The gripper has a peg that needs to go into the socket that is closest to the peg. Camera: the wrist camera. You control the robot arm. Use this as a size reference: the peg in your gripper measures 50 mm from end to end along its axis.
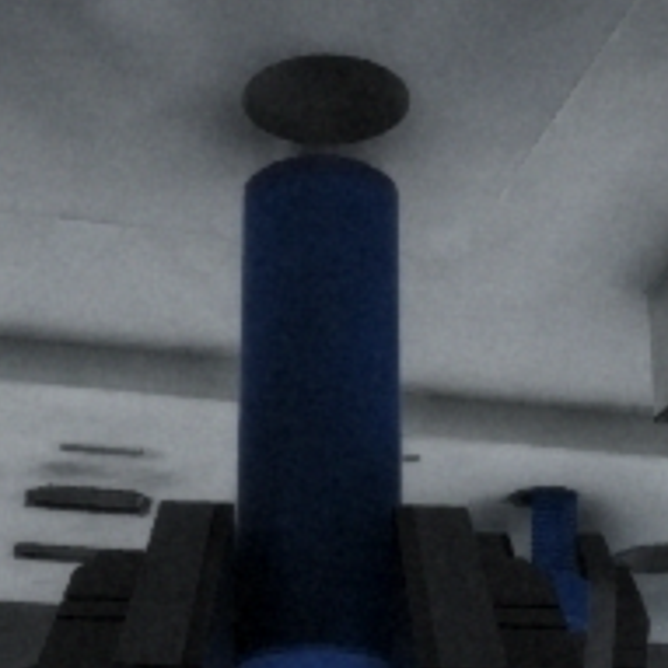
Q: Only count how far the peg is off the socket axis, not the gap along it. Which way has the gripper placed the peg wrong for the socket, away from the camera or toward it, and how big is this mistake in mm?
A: Away from the camera, 5.8 mm.
